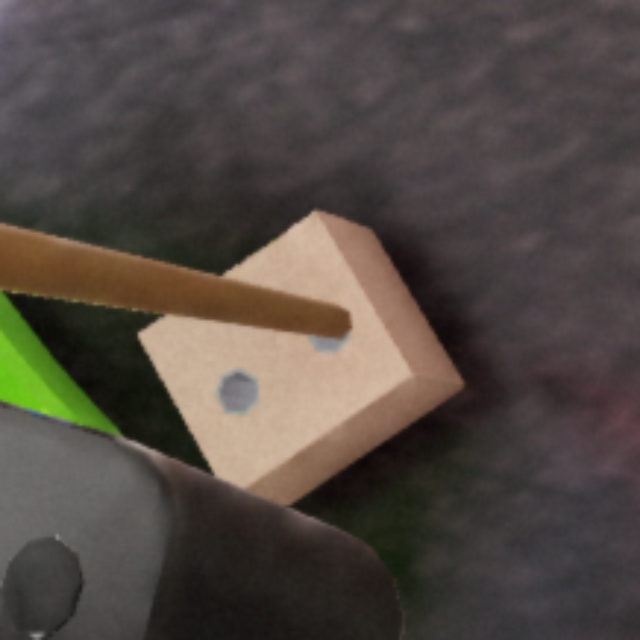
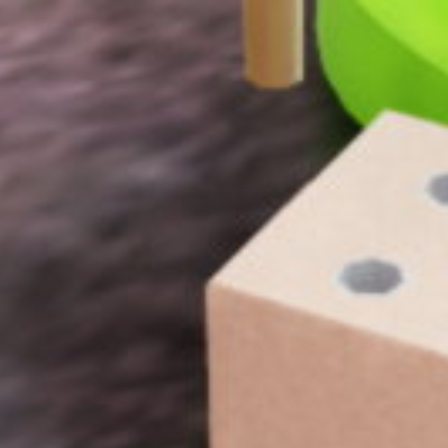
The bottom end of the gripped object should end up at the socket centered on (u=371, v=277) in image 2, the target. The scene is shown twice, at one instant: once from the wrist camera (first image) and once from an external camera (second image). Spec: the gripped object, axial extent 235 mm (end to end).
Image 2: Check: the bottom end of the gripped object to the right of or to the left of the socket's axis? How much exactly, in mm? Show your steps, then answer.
Leading end at (274, 75), socket at (371, 277)
Gap along the axis ≈ 21.1 mm
Pushed straight in, it lands at (277, 299)
Its miss has a component of 93.9 px to the left
Scale that way ≈ 12.16 px/mm
Offset = 93.9 / 12.16 = 7.7 mm
Answer: 7.7 mm left

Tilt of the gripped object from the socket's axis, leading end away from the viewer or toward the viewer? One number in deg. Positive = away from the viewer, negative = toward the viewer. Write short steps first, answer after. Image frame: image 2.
If it were straight, the gripped object would be seen about 59° from end-on
It's seen about 61° from end-on
Its rear end leans 61 - 59 = 2° away from the viewer, so its leading end points toward the viewer
Answer: -2

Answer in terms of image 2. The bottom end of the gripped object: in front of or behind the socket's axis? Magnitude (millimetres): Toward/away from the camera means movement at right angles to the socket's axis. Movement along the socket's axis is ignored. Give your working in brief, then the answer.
Image 2: leading end at (274, 75), socket at (371, 277)
Image 1: leading end at (336, 322), socket at (328, 330)
Let g be the gap along the axis, d the offset away from image 2's camera, and s the offset to the right in image 2
s ≈ -7.7 mm
In image 2 it looks 15.7 mm out along the axis: 0.83 g + 0.55 d + 0.01 s = 15.7
In image 1 it looks -1.1 mm across the axis (down is positive): 0.96 d - 0.26 s = -1.1
Solving: g = 21.1 mm, d = -3.2 mm
Answer: 3.2 mm in front
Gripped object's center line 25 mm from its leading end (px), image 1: (266, 309)
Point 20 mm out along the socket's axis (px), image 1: (278, 317)
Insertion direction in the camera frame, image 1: [0.36, 0.23, 0.90]
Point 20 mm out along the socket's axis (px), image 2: (372, 66)
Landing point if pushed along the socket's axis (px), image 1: (387, 335)
